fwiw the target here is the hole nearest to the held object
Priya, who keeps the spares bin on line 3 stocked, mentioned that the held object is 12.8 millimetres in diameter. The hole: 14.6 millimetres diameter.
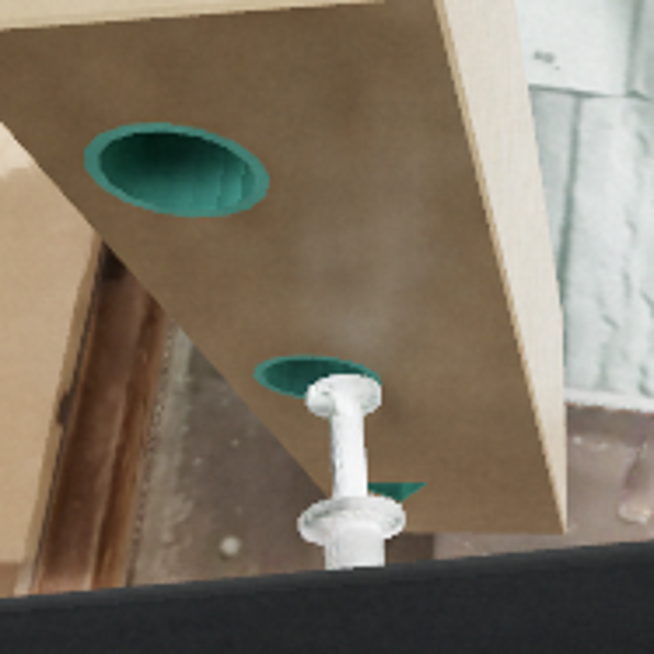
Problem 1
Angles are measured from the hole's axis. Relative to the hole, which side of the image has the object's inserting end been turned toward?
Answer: Left

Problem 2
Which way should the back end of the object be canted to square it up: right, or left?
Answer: It should be canted left.

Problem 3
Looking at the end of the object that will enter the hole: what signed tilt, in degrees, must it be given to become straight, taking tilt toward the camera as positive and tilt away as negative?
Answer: 8°

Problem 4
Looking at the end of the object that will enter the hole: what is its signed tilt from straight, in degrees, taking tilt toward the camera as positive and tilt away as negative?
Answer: -8°

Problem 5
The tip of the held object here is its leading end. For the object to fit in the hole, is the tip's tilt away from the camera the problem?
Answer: Yes

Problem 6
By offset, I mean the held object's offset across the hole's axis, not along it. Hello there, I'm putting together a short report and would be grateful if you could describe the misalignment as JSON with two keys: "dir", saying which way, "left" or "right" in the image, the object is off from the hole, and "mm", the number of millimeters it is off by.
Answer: {"dir": "right", "mm": 4}

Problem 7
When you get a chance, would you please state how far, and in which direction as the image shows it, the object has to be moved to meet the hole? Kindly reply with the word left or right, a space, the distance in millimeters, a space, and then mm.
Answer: left 4 mm
